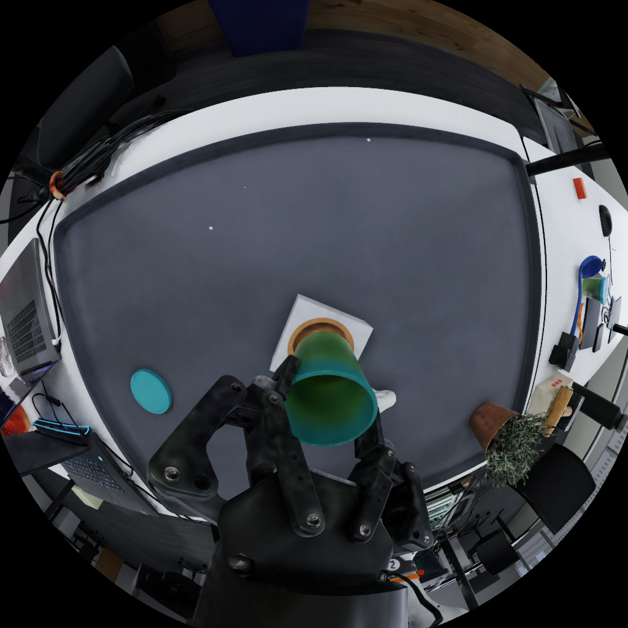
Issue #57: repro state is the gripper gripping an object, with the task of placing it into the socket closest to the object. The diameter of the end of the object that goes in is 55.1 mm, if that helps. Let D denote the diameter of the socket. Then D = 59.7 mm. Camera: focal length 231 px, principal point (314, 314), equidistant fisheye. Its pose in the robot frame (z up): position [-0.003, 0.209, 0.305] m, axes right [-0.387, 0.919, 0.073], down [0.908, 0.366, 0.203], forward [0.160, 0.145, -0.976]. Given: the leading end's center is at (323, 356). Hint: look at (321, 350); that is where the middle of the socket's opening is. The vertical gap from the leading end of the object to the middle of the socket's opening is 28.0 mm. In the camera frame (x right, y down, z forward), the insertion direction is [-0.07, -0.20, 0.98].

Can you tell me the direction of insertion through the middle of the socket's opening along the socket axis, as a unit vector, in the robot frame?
[0.00, 0.00, -1.00]

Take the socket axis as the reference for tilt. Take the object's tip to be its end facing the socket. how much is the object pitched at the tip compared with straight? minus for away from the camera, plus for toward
+5°
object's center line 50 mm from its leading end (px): (324, 389)

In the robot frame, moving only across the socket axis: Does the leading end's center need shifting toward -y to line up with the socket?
no

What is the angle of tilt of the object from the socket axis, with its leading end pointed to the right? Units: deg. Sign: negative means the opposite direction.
+7

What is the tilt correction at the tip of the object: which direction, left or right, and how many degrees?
Left, 7°

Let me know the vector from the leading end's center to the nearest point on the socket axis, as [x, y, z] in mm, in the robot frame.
[4.1, 2.5, 0.0]
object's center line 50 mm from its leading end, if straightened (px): (331, 382)

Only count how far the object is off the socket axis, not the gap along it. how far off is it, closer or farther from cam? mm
closer, 4.8 mm

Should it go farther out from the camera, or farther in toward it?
Farther out from the camera, 4.8 mm.
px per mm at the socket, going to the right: 1.0
